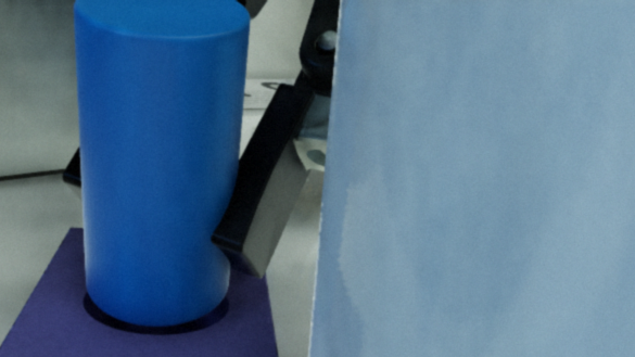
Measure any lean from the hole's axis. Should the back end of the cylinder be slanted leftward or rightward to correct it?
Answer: It should be slanted rightward.
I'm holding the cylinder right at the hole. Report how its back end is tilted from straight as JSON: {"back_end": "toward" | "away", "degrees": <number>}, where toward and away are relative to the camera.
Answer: {"back_end": "toward", "degrees": 15}
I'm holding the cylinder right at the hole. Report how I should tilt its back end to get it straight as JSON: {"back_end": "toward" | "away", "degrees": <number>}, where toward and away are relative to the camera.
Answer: {"back_end": "away", "degrees": 15}
